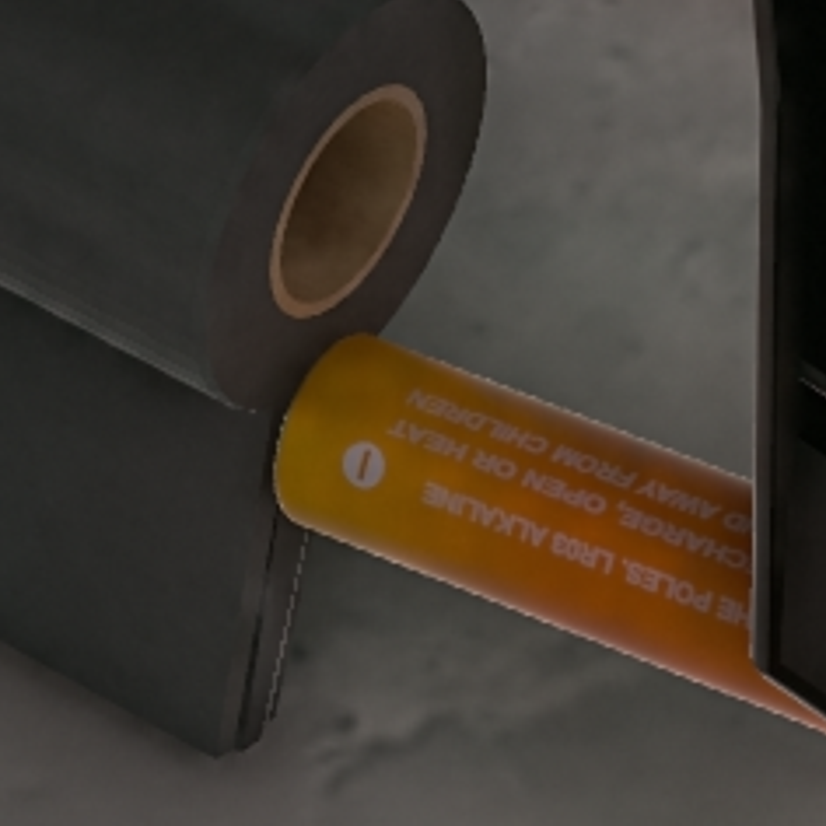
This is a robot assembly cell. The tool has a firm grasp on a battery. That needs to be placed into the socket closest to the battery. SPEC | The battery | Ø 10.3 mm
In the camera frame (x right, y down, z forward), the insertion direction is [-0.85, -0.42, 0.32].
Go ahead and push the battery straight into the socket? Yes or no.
No. Tilt the battery's tail end 6° down in the image, pivoting on its leading end. Shift the battery 10.6 mm up in the image and 7.0 mm toward the camera. Then push it straight in.
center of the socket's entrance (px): (349, 201)
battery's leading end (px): (320, 423)
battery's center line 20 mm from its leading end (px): (658, 555)
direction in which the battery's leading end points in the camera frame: [-0.89, -0.32, 0.33]
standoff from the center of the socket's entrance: 1.0 mm
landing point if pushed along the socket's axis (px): (304, 415)
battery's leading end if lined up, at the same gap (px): (365, 210)
